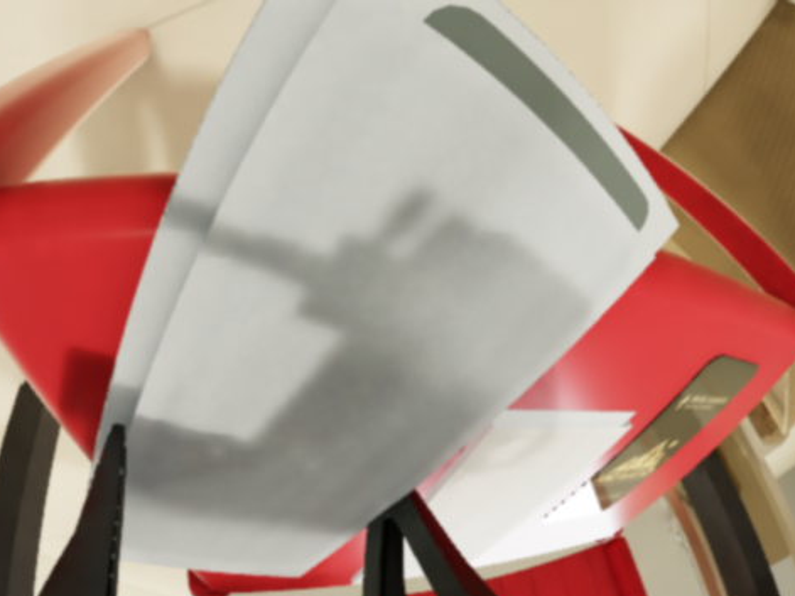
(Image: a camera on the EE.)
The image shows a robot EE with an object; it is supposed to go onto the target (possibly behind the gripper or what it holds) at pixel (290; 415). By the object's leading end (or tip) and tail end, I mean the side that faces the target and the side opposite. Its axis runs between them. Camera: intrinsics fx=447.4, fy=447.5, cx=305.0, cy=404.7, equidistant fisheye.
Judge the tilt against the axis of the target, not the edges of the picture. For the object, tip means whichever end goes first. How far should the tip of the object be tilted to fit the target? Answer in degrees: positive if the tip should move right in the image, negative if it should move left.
+1.6°
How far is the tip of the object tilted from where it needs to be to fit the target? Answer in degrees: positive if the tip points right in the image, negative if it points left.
-1.6°
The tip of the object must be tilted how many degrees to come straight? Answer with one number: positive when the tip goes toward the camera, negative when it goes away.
+2.6°
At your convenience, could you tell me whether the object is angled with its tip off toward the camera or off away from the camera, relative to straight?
Away
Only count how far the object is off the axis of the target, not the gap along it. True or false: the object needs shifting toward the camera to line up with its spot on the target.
True
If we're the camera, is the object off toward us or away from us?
away from us
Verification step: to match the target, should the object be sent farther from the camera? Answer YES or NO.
NO
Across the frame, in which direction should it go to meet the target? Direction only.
left
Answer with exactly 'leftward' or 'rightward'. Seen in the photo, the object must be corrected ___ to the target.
leftward
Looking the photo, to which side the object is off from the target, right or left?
Right
